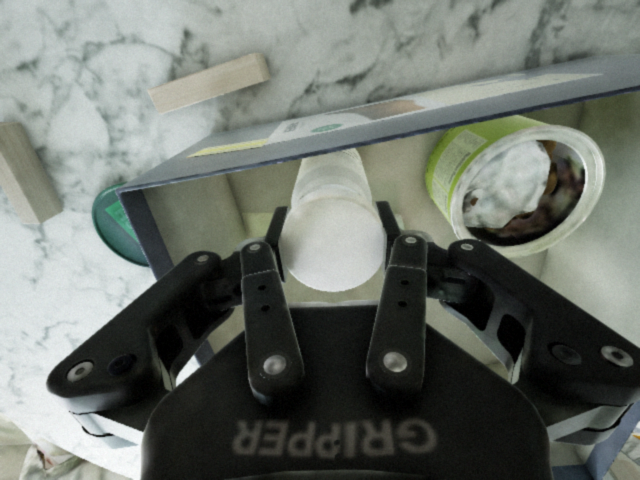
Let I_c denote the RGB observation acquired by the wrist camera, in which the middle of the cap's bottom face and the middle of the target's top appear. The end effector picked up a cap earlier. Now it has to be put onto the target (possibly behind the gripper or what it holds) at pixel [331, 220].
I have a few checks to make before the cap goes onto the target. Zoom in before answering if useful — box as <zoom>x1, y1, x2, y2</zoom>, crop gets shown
<zoom>260, 170, 430, 340</zoom>
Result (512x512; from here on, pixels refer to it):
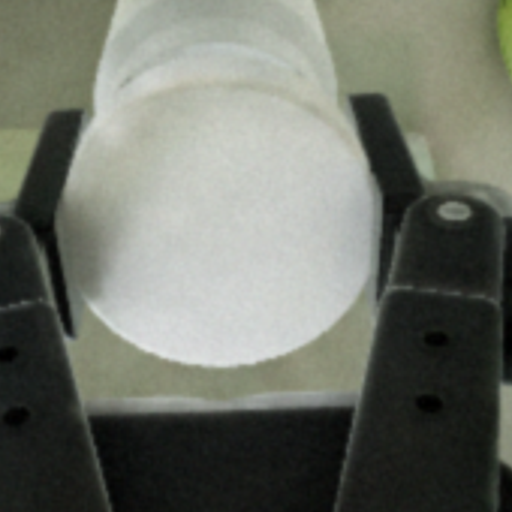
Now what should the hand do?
Tilt the cap's back end 6 degrees away from the camera, pivoting on its leading end. Then guide it straight on.
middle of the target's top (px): (215, 152)
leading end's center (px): (218, 197)
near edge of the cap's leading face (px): (217, 53)
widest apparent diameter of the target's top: 235 px
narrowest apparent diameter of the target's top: 206 px
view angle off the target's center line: 27 degrees
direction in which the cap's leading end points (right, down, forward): [0.03, -0.43, 0.90]
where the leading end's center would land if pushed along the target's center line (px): (218, 149)
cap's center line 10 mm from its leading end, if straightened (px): (218, 232)
